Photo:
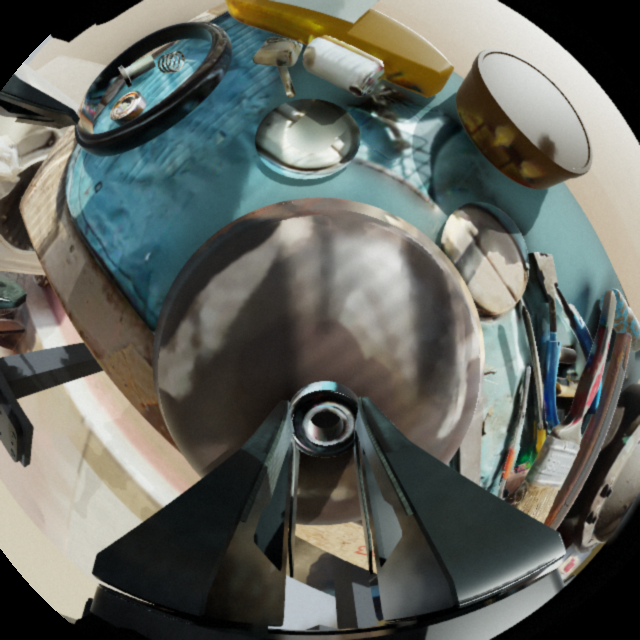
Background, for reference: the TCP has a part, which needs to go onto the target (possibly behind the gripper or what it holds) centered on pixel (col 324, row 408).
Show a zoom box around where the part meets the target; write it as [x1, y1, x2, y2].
[80, 200, 460, 580]
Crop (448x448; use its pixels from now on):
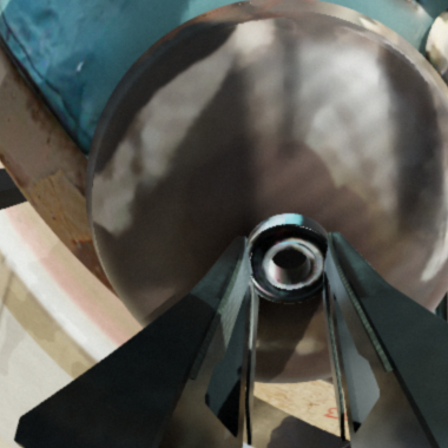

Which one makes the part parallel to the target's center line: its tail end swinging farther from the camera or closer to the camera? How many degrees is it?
Closer, 5°

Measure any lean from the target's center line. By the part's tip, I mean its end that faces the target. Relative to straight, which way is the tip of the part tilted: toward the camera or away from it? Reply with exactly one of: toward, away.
toward

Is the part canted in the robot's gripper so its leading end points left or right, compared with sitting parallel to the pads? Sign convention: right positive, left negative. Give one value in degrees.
0

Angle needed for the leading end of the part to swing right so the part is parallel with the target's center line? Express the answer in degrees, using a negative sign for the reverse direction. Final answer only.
0

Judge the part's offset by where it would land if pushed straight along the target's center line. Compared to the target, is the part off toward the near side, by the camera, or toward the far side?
Toward the far side, 1 mm.

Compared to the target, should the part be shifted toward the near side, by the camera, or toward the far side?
Toward the near side, 1 mm.

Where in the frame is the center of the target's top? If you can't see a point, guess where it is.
(287, 245)

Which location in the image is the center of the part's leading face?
(288, 253)

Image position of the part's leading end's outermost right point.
(332, 249)

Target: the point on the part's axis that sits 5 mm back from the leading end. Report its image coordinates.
(289, 260)

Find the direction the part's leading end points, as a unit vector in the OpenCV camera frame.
[-0.01, -0.14, 0.99]

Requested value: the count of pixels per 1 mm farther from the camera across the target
2.8

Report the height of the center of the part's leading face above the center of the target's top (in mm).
4 mm

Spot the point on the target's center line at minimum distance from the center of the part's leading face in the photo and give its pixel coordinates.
(288, 249)

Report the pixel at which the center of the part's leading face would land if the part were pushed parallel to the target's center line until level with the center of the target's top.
(288, 249)

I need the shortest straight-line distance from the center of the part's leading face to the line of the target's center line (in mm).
1 mm
